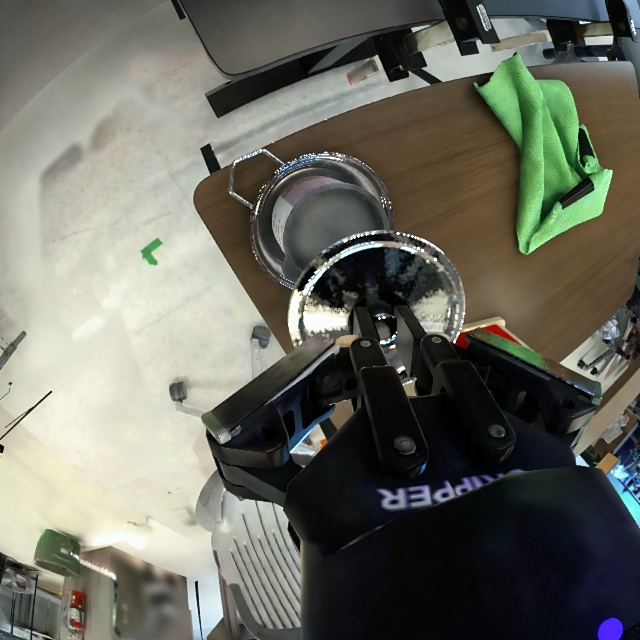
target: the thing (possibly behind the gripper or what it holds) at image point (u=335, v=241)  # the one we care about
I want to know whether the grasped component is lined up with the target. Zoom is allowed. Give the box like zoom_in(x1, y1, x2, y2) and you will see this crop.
zoom_in(200, 120, 480, 400)
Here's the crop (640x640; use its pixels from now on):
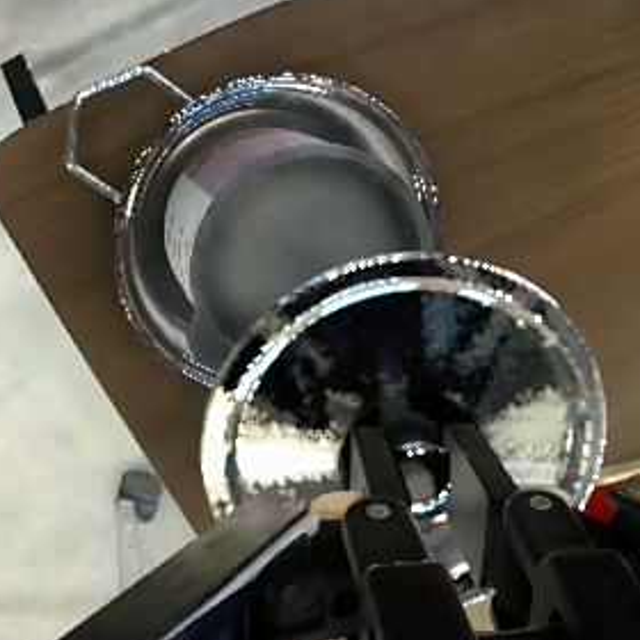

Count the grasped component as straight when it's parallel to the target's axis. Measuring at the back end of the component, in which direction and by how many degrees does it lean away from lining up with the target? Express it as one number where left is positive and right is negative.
+14°

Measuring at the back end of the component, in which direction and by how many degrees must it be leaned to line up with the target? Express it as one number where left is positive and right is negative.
-14°
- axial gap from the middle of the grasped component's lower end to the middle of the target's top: 36.4 mm

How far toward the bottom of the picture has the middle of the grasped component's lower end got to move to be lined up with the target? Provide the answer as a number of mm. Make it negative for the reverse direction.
-33.9
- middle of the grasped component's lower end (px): [409, 453]
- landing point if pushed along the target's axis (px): [356, 391]
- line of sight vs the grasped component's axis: 31°
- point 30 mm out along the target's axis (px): [348, 313]
